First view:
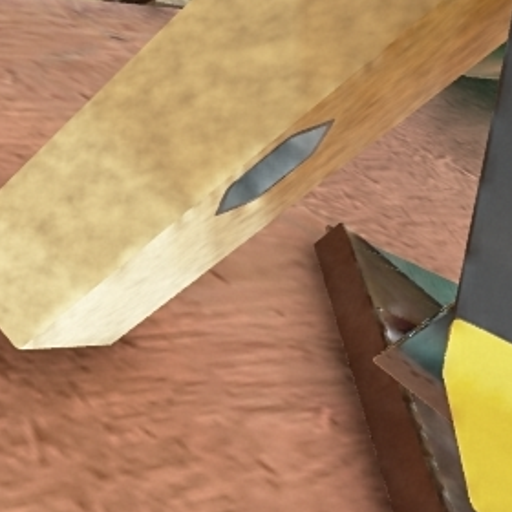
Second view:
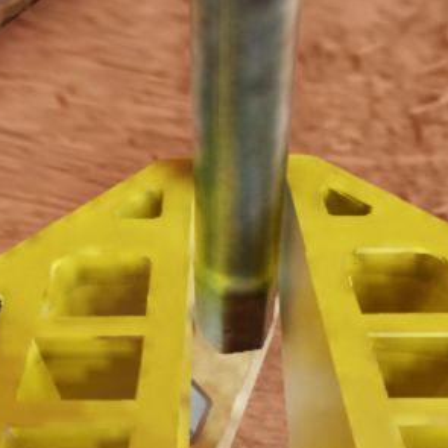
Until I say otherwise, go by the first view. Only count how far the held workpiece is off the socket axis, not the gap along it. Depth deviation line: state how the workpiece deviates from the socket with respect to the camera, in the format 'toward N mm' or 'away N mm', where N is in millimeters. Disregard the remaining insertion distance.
toward 10.1 mm
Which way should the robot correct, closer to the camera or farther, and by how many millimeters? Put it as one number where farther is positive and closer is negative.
+10.1 mm
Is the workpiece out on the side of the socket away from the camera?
No
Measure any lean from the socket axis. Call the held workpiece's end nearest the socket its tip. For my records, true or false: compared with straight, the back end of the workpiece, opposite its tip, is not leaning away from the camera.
False
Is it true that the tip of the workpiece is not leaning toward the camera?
No
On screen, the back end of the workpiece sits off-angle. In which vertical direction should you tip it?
Down
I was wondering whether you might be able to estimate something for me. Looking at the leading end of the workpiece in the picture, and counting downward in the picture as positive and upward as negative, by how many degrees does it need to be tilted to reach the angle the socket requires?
-3.1°
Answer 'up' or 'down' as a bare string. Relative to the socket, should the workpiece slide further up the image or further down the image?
up
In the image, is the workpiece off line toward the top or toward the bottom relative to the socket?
Toward the bottom
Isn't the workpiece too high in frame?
No
